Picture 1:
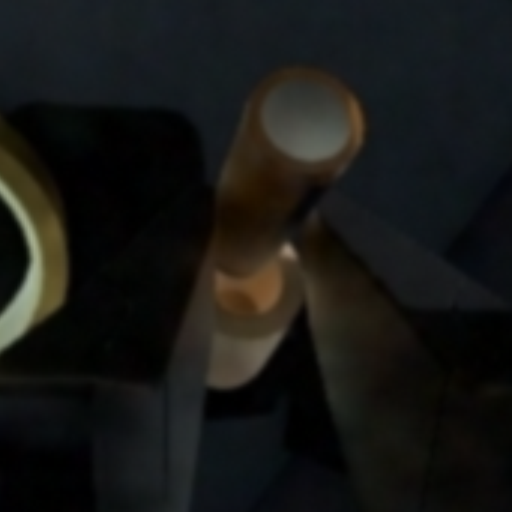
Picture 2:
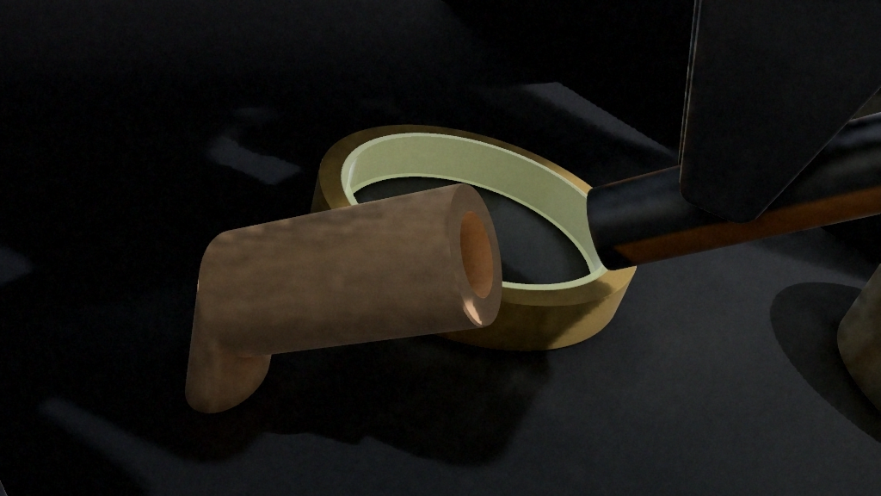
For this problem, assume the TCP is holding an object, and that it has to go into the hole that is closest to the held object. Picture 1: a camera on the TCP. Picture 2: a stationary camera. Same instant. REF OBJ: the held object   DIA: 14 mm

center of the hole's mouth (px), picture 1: (245, 279)
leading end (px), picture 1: (238, 242)
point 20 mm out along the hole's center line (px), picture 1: (259, 243)
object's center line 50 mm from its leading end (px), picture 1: (306, 119)
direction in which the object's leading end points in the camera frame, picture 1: [-0.14, 0.44, 0.89]
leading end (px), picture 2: (593, 231)
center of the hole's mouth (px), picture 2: (477, 254)
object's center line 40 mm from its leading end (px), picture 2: (859, 168)
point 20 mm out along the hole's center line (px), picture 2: (592, 235)
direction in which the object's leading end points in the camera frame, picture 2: [-0.87, 0.22, 0.43]
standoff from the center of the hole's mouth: 0.019 m
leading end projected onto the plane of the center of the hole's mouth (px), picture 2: (484, 249)
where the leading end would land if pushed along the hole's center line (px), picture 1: (227, 277)
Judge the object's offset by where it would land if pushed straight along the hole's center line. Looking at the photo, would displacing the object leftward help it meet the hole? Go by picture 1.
No
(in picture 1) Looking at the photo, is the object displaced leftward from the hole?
Yes
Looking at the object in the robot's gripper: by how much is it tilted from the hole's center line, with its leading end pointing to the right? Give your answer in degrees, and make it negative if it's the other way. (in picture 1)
-4
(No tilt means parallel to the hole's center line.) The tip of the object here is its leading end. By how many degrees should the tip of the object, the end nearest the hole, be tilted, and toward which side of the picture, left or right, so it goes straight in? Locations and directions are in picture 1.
4° to the right
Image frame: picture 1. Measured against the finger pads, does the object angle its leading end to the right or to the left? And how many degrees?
left, 6°
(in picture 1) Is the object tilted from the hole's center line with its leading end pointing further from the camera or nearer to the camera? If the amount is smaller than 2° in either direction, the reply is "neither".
further
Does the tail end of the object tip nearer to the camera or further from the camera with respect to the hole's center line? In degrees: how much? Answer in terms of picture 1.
nearer, 3°
